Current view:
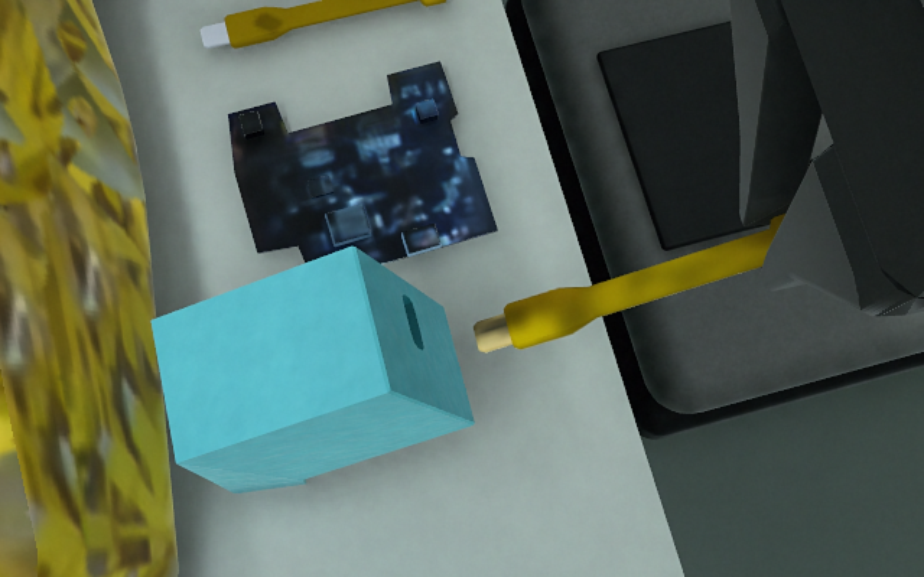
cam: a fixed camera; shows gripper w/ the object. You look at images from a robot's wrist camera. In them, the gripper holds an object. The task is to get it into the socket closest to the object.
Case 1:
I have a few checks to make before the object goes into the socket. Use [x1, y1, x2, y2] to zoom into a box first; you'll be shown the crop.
[380, 210, 670, 500]
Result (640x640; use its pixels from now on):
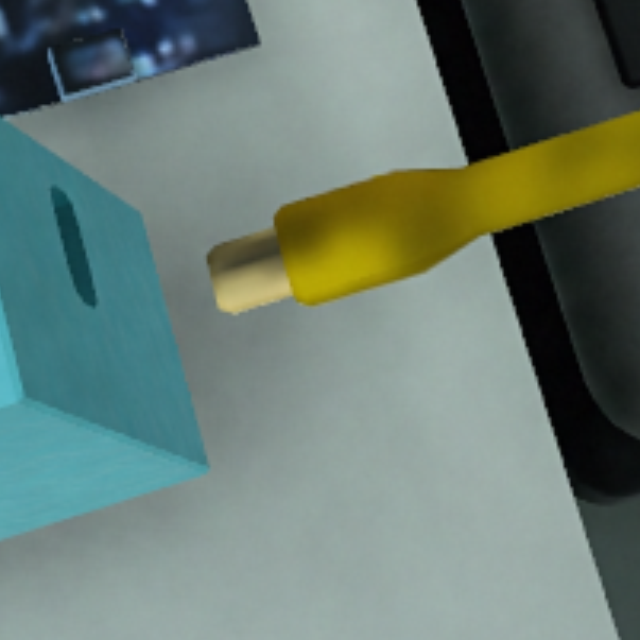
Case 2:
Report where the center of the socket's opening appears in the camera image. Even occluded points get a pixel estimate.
(73, 246)
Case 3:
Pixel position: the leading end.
(214, 282)
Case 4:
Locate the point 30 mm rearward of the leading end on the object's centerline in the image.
(535, 181)
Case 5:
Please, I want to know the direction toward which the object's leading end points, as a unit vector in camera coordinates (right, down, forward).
[-0.93, 0.30, 0.22]
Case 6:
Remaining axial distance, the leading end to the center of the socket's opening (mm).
12.3 mm
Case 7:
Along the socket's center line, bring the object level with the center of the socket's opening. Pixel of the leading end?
(88, 325)
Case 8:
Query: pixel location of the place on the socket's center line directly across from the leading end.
(196, 203)
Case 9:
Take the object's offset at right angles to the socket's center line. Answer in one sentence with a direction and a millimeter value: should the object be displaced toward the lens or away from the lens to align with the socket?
It should be displaced 4.0 mm away from the lens.
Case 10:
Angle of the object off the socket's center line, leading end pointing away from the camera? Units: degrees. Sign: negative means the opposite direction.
+0.4
